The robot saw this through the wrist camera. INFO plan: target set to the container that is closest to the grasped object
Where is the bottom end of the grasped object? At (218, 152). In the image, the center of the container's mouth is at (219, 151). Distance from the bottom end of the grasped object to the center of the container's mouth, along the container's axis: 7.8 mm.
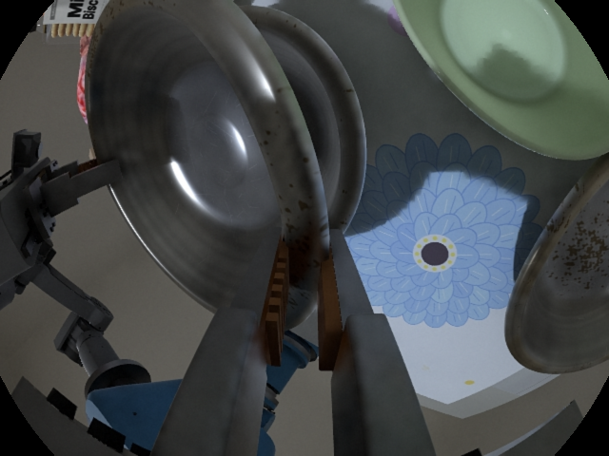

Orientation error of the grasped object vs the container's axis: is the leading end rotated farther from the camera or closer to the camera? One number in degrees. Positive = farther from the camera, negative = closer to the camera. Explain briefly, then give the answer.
If it were straight, the grasped object would be seen about 52° from end-on
It's seen about 53° from end-on
Its rear end leans 53 - 52 = 1° farther from the camera, so its leading end points closer to the camera
So: -1
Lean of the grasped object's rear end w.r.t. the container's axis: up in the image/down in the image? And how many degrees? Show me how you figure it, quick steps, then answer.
Leading end at (218, 152)
50 mm back along its center line: (147, 190)
If it were straight, that would be at (145, 183)
The difference has a component of 7.6 px down in the image
At about 2.02 px/mm, that's 7.6 / 2.02 = 3.8 mm
Its rear end leans asin(3.8 / 50) = 4° that way, so its leading end points up in the image
So: 4° down
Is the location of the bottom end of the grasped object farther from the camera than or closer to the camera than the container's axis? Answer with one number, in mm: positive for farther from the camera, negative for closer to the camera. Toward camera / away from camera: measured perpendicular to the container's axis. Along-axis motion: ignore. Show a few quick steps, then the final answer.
Leading end at (218, 152), container at (219, 151)
Gap along the axis ≈ 7.8 mm
Pushed straight in, it lands at (227, 148)
Its miss has a component of 8.0 px closer to the camera
Scale that way ≈ 1.0 px/mm
Offset = 8.0 / 1.0 = 8.0 mm
So: -8.0
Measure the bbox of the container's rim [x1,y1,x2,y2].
[158, 22, 343, 259]
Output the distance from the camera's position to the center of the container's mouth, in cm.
15.7 cm
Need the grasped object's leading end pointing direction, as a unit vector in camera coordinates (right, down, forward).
[0.48, -0.55, 0.68]
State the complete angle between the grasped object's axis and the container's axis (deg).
5
